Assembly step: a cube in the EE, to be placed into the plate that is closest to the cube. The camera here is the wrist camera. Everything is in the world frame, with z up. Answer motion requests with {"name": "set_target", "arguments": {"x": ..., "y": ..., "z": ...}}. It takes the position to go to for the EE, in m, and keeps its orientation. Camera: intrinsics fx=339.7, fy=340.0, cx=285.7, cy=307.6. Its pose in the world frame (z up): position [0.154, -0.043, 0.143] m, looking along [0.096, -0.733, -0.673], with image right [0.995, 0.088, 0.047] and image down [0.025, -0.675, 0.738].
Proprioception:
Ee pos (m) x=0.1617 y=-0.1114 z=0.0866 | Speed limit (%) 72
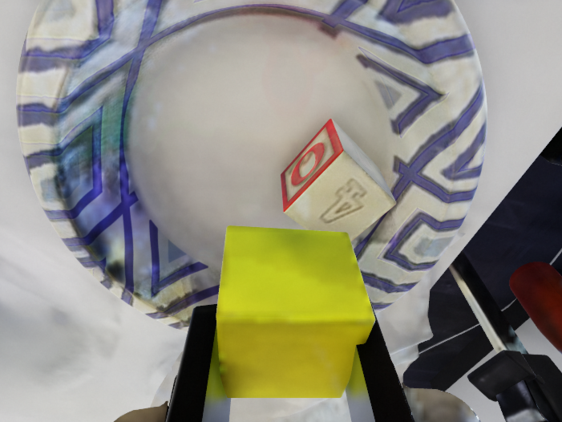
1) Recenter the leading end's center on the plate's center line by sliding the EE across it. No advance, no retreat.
{"name": "set_target", "arguments": {"x": 0.1569, "y": -0.1183, "z": 0.0866}}
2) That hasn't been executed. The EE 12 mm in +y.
{"name": "set_target", "arguments": {"x": 0.1617, "y": -0.0994, "z": 0.0866}}
